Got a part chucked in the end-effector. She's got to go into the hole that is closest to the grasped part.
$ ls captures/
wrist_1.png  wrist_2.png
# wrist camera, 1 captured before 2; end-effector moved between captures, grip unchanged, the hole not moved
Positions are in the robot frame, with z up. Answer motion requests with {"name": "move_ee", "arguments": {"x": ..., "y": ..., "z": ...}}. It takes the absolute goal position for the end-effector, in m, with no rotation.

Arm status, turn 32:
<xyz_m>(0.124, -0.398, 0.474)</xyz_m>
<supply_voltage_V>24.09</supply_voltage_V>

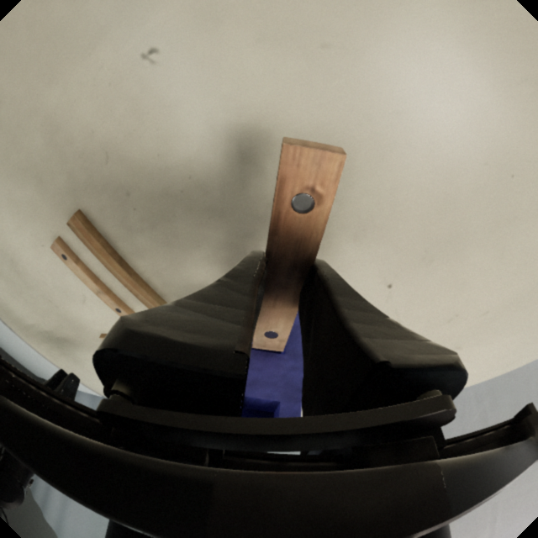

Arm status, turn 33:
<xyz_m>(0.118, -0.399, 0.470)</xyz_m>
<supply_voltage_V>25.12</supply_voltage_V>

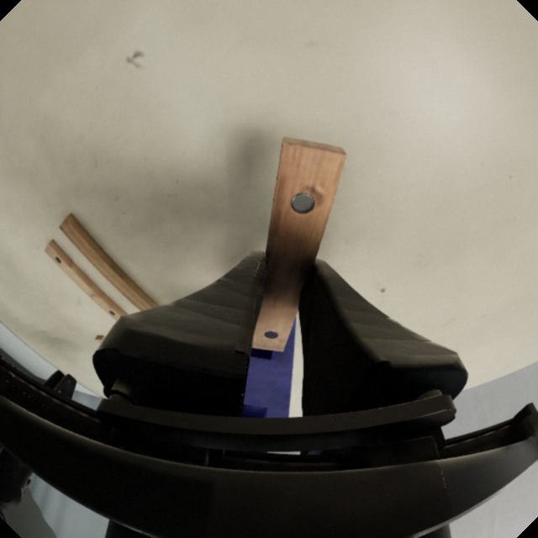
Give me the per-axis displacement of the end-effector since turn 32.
(-0.006, -0.001, -0.004)
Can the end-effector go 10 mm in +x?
{"name": "move_ee", "arguments": {"x": 0.128, "y": -0.399, "z": 0.470}}
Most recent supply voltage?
25.12 V
